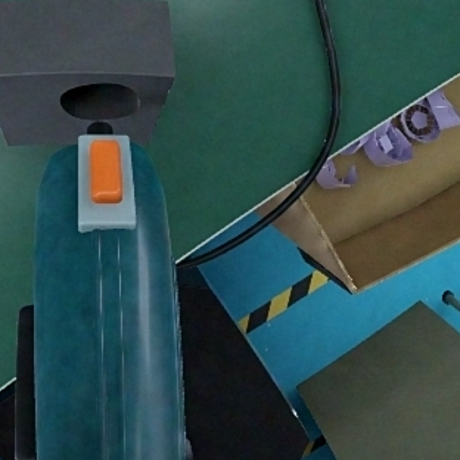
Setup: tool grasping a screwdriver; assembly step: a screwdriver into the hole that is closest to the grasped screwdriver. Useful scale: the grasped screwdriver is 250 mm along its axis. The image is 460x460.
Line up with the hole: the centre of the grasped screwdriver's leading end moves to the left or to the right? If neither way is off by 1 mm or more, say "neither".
neither
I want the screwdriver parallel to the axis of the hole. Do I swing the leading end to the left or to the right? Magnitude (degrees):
1° right
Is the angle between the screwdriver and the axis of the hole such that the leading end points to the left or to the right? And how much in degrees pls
1° left
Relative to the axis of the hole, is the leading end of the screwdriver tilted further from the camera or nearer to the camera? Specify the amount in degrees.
20° further
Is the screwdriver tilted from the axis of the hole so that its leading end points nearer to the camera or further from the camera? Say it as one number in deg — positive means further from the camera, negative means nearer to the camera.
20
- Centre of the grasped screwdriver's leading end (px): (99, 129)
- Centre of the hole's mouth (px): (100, 103)
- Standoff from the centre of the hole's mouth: 10 mm
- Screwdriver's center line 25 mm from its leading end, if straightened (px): (100, 196)
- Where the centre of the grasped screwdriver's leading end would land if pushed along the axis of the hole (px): (99, 105)
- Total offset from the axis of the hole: 2 mm
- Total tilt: 20°
